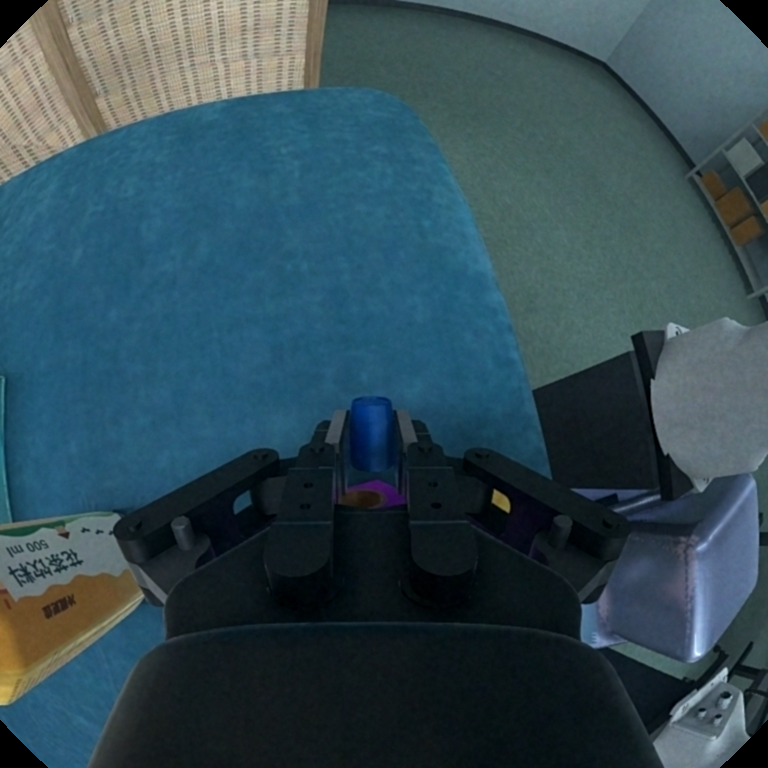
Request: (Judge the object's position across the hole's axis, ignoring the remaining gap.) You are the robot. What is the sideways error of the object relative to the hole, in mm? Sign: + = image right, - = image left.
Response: +5.7 mm

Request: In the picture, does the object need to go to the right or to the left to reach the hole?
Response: It needs to go to the left.

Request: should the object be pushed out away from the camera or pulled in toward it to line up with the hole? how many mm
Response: pushed out away from the camera, 3.1 mm

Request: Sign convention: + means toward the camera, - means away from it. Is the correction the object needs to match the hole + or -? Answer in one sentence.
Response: The correction is -.

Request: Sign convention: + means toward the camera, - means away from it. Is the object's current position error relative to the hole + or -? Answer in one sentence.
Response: The error is +.

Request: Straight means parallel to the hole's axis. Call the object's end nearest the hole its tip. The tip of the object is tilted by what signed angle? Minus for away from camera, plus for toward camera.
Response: -5°

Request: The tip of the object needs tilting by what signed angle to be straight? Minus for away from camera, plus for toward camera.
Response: +5°
